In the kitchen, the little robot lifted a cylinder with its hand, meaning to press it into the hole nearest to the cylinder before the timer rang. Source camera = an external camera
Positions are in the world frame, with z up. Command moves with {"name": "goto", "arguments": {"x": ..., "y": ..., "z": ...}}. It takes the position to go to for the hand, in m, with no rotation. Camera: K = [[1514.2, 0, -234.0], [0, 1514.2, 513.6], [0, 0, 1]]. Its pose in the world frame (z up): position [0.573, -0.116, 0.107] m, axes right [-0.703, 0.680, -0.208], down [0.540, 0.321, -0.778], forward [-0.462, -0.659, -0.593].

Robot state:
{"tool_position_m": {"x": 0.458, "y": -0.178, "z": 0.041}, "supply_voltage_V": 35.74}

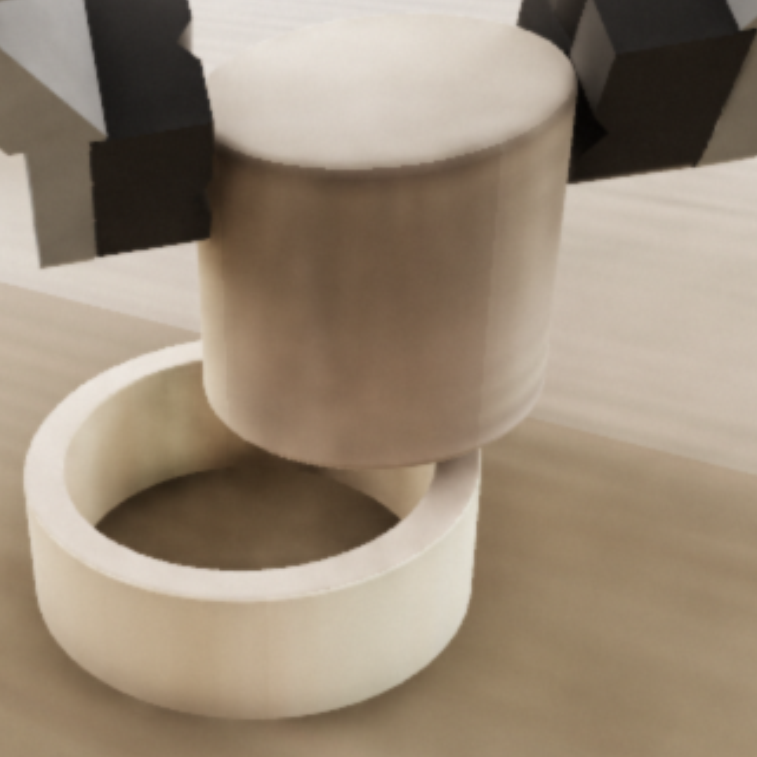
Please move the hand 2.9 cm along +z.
{"name": "goto", "arguments": {"x": 0.458, "y": -0.178, "z": 0.070}}

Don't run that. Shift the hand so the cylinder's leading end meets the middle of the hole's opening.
{"name": "goto", "arguments": {"x": 0.470, "y": -0.184, "z": 0.038}}
